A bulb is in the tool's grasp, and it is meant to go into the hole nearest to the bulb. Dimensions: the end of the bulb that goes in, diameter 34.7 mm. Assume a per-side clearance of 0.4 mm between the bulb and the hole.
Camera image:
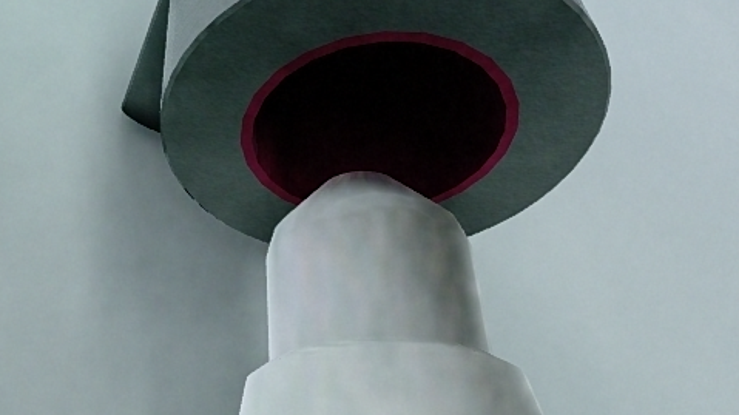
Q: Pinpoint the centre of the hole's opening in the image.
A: (375, 136)
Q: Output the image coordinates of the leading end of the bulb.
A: (358, 188)
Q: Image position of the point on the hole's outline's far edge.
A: (387, 209)
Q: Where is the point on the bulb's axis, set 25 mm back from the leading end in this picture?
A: (379, 376)
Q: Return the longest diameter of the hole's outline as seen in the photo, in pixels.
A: 257 px
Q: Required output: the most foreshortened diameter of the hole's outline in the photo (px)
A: 167 px
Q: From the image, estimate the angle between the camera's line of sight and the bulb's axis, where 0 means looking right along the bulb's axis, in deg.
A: 63°
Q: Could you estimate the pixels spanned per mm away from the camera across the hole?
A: 4.6
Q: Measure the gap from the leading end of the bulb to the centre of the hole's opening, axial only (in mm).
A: 8.5 mm
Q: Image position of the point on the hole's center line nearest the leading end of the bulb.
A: (384, 182)
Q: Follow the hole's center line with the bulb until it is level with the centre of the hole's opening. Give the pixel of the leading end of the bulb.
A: (351, 142)
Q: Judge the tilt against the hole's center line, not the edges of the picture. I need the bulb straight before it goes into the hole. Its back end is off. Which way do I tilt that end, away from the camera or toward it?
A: Toward the camera.
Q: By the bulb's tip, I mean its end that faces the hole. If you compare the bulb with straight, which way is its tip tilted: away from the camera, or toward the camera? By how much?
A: Toward the camera, 11 degrees
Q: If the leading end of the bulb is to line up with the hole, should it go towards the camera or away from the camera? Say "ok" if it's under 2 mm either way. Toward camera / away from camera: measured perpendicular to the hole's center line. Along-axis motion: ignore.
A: ok
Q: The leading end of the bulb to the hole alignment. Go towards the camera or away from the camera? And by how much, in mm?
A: Towards, 0.6 mm
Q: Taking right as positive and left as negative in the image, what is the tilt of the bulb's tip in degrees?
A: 3°
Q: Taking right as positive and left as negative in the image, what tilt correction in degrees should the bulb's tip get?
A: -3°
